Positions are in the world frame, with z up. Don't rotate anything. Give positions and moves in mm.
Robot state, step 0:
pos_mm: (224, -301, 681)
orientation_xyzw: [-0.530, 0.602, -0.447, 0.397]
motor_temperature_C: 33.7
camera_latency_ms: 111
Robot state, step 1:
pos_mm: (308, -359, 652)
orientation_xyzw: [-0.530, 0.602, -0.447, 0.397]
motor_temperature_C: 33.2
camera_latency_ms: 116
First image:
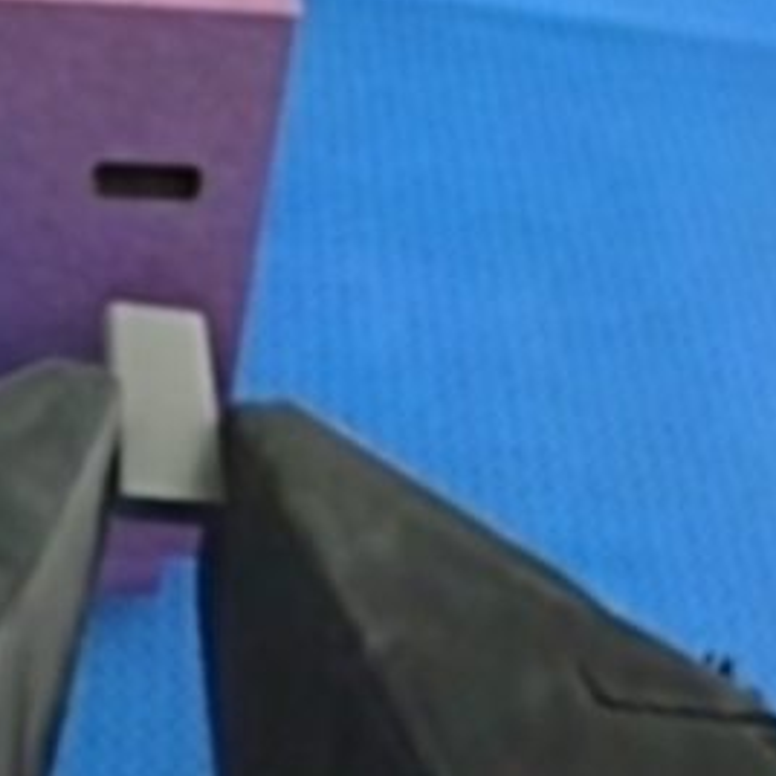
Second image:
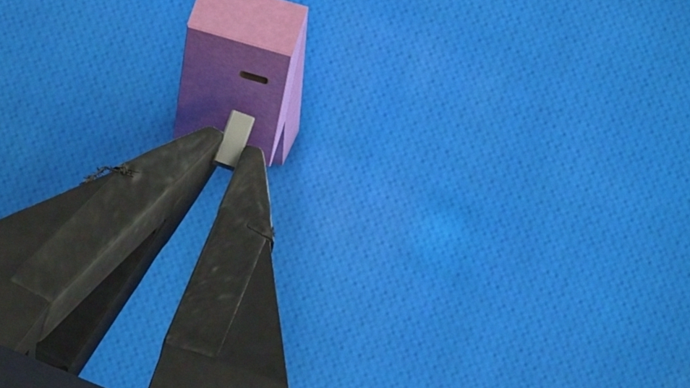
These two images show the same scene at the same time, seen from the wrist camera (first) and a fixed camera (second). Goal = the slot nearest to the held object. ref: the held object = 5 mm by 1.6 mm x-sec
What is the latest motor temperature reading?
33.2 C
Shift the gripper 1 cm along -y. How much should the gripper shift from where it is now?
(0, -10, 0)
